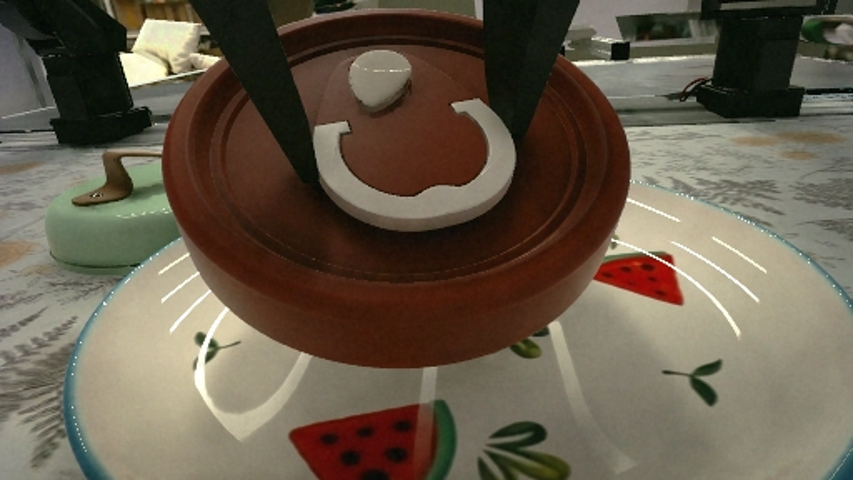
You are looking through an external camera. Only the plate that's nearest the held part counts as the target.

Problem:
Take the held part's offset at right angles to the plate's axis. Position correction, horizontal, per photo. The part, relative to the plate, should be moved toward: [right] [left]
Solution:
Right
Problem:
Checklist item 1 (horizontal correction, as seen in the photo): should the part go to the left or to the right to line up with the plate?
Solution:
Right
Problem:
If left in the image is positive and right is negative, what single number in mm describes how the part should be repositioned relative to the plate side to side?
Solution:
-13.2 mm
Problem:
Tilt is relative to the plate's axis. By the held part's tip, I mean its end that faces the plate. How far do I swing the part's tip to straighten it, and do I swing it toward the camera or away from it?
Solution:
27°, toward the camera
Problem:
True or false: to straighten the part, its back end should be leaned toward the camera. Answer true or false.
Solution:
false
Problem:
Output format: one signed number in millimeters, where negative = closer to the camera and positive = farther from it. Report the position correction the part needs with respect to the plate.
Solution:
3.6
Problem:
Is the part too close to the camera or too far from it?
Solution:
Too close
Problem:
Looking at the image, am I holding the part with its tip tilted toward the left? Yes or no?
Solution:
Yes
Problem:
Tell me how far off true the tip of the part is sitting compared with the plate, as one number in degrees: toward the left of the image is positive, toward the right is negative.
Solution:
5°
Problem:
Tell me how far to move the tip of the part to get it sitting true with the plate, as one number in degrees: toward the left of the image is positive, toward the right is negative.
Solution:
-5°
